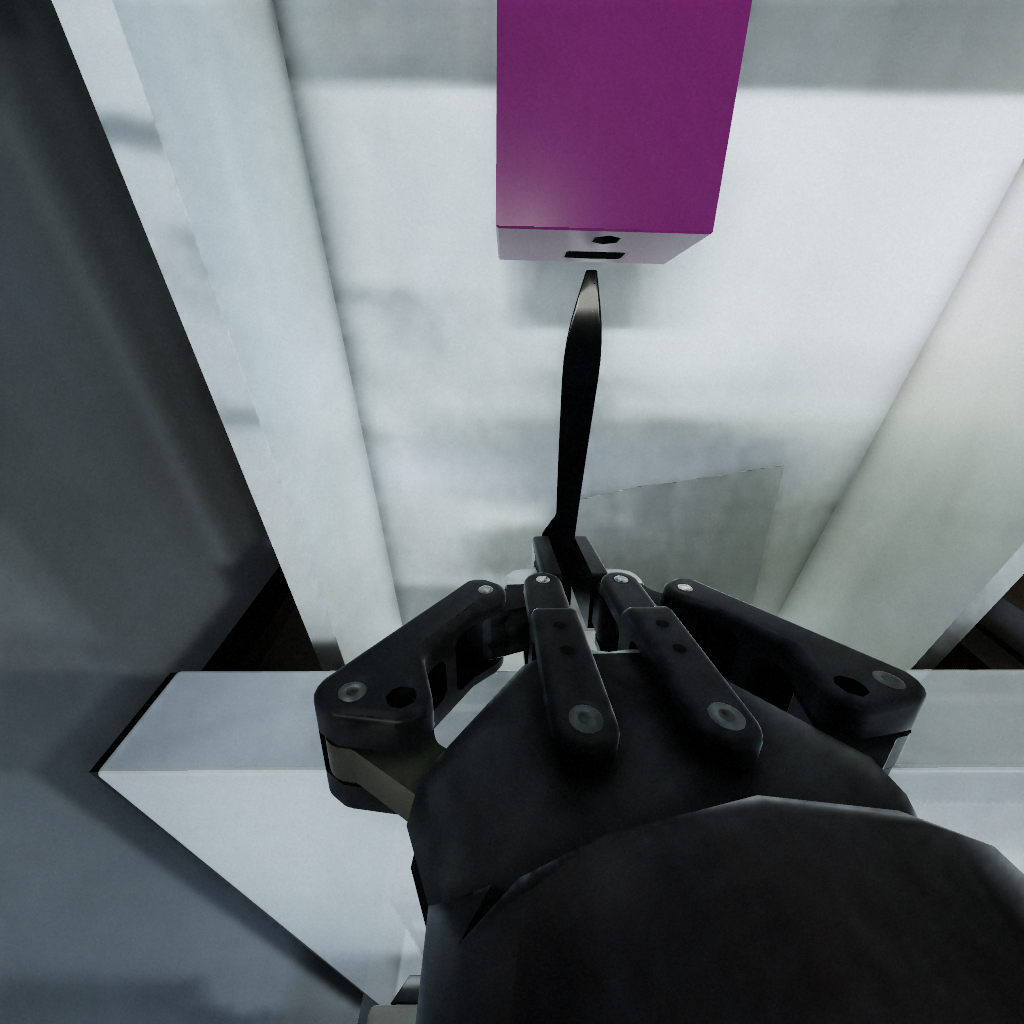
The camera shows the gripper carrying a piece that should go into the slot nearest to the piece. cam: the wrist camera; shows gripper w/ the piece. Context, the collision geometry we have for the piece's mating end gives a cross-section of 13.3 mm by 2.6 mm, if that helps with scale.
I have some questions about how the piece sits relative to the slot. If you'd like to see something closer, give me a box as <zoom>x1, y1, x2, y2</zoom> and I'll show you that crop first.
<zoom>510, 220, 710, 420</zoom>
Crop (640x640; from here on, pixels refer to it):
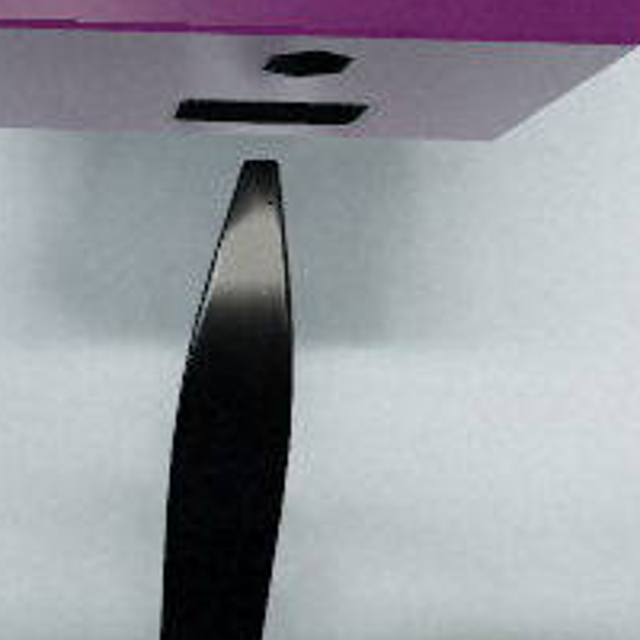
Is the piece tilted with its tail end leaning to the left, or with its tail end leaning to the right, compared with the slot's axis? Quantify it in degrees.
left, 1 degree
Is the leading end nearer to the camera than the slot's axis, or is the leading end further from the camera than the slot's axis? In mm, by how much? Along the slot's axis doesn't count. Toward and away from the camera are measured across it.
further, 0.4 mm
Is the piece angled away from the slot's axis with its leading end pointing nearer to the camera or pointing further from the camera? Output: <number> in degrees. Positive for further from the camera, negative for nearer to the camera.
1
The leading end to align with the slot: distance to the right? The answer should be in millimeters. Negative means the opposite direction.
0.4
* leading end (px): (260, 161)
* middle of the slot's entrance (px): (268, 113)
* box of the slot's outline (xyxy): [173, 99, 367, 124]
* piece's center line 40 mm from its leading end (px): (223, 555)
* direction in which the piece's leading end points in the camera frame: [0.04, -0.94, -0.33]
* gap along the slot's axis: 4.3 mm
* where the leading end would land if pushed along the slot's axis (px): (264, 114)
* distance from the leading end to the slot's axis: 0.6 mm
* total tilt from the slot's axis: 2 degrees
